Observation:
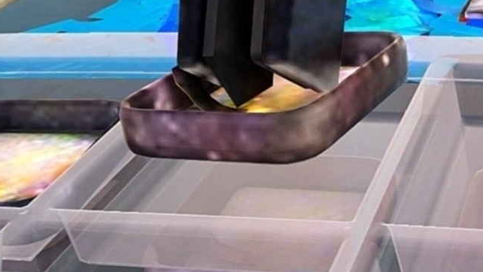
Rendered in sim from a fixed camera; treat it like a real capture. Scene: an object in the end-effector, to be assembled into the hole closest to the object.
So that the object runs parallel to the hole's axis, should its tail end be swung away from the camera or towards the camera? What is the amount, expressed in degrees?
5° towards

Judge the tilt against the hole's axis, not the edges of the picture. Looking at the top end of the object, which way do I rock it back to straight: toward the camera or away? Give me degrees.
Toward the camera, 5°

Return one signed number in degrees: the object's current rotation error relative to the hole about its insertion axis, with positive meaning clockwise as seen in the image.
11

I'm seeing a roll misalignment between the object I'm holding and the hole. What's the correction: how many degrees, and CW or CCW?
11° CCW

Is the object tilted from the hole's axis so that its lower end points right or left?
right

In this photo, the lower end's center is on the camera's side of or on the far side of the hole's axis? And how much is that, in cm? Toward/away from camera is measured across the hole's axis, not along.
0.2 cm to the camera's side

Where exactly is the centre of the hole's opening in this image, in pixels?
(266, 125)

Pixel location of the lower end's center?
(276, 114)

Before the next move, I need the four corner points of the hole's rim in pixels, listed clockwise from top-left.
(50, 206), (209, 57), (428, 64), (350, 226)

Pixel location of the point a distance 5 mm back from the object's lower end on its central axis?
(271, 88)

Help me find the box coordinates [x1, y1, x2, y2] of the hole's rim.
[50, 57, 428, 226]

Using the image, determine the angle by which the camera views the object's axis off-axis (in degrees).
71

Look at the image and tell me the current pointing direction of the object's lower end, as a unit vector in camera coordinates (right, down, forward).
[0.13, 0.96, 0.25]

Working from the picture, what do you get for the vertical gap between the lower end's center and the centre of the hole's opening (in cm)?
0.3
